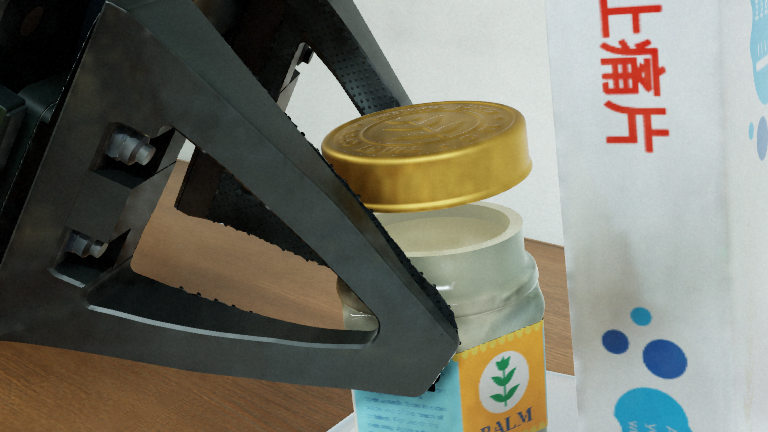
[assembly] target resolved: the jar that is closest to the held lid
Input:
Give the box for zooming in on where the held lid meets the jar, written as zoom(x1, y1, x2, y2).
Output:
zoom(300, 10, 600, 310)
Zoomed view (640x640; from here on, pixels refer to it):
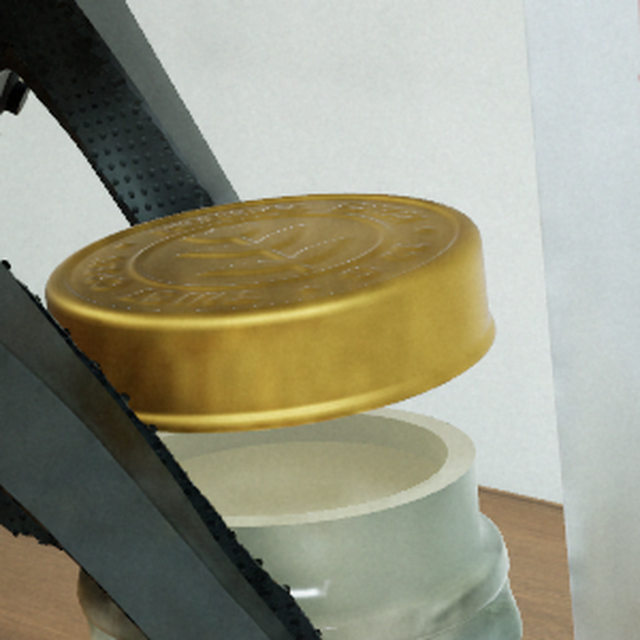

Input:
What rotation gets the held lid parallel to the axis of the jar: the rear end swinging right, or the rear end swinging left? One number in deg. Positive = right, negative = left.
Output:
3

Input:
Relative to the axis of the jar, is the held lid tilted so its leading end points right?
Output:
Yes

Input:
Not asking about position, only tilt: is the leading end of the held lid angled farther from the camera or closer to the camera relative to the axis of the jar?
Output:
Farther

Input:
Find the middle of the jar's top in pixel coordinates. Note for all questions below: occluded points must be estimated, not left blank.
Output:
(282, 460)

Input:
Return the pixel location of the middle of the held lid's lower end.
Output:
(274, 358)

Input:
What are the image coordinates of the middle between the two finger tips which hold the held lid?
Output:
(365, 599)

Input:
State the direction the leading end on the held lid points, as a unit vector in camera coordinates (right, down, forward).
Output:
[0.13, 0.93, 0.33]

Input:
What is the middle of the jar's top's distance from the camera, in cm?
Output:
21.4 cm

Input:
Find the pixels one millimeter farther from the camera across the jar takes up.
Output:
3.3

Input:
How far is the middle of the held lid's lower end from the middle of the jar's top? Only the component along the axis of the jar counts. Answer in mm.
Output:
10 mm

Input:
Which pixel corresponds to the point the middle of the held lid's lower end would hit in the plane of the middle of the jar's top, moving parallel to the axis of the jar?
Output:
(282, 461)
